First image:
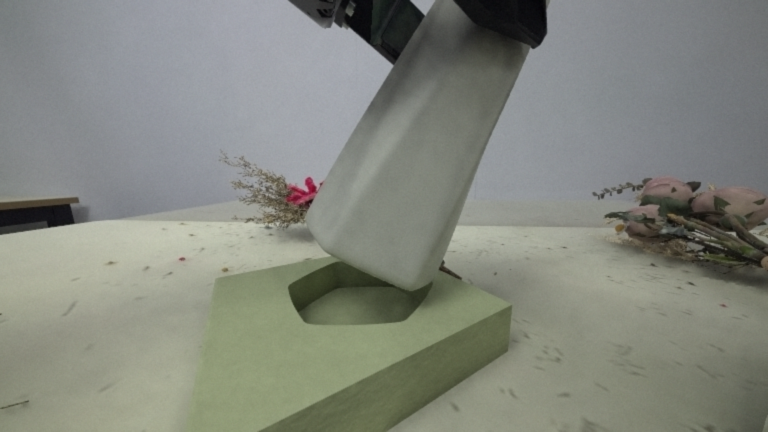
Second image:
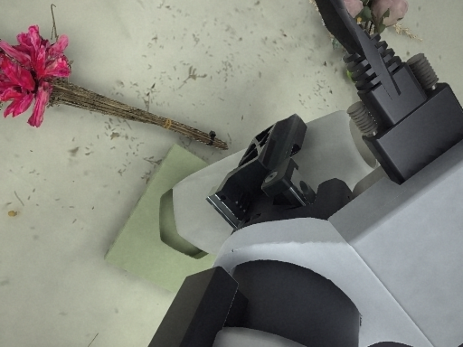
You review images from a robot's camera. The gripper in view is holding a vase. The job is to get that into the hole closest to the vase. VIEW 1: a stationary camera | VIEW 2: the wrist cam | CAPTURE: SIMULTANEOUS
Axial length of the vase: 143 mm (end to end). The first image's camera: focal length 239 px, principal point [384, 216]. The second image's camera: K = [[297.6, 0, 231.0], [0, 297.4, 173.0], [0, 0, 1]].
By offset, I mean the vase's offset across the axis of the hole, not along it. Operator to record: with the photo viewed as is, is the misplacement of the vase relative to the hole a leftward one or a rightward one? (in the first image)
Rightward
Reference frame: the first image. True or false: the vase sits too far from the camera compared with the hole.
True
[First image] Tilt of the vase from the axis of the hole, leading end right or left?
Left
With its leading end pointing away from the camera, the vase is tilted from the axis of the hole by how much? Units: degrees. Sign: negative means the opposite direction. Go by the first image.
-1
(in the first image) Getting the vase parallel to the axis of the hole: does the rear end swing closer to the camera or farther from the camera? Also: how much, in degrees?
1° closer
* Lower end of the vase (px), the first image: [369, 250]
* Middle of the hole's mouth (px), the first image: [361, 283]
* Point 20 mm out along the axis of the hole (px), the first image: [360, 247]
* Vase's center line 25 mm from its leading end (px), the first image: [390, 208]
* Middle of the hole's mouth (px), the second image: [197, 216]
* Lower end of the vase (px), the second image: [206, 211]
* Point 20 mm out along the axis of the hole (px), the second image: [204, 217]
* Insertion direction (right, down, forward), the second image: [-0.38, 0.11, 0.92]
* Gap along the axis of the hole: 17.4 mm
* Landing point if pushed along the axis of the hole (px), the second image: [200, 211]
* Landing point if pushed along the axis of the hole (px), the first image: [370, 281]
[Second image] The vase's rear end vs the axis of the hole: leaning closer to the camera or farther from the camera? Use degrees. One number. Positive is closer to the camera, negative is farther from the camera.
-21
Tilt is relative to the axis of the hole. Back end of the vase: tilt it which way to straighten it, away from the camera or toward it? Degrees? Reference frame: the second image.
Toward the camera, 21°
